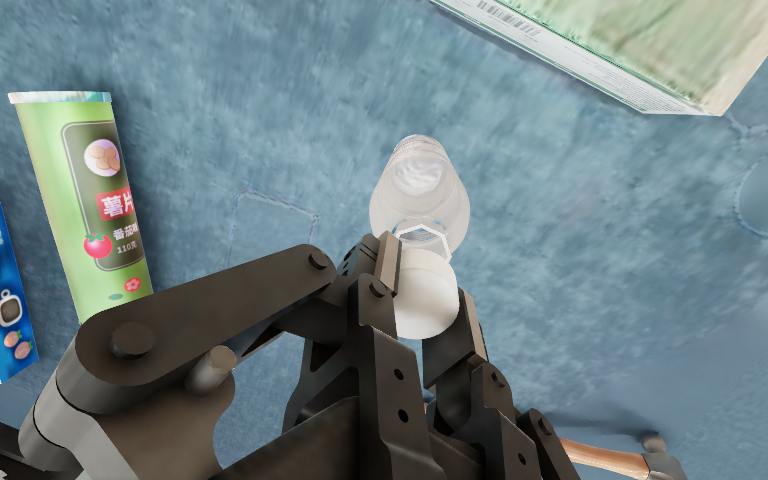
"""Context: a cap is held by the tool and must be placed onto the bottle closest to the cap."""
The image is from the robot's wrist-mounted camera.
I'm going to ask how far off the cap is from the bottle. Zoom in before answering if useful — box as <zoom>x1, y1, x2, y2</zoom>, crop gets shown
<zoom>340, 180, 520, 360</zoom>
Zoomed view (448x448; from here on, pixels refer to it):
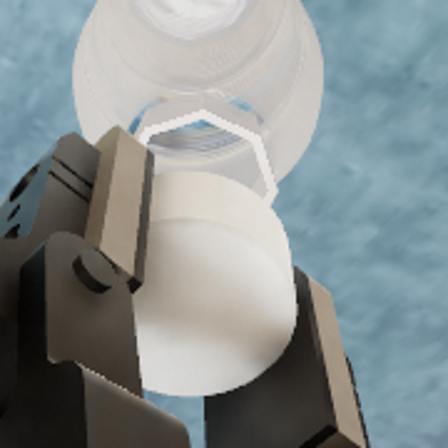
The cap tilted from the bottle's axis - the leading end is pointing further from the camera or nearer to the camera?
nearer
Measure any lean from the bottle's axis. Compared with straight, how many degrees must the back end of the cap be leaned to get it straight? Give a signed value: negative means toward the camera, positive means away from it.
-8°
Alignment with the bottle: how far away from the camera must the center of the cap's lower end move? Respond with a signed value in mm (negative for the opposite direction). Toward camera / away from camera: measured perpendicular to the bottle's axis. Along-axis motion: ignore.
-8
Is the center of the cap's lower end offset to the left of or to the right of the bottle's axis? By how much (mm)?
left, 2 mm
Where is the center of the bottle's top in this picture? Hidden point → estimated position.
(197, 186)
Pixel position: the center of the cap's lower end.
(187, 259)
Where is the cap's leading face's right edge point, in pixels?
(289, 260)
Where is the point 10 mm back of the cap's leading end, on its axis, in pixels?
(186, 298)
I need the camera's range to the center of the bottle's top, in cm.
15.8 cm
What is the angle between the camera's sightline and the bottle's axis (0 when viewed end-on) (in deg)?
21°
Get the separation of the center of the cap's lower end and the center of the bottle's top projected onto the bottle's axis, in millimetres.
10 mm
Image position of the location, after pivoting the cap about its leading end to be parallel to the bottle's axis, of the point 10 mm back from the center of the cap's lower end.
(186, 290)
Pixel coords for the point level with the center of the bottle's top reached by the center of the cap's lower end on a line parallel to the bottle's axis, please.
(187, 231)
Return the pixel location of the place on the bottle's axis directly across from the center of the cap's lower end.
(197, 211)
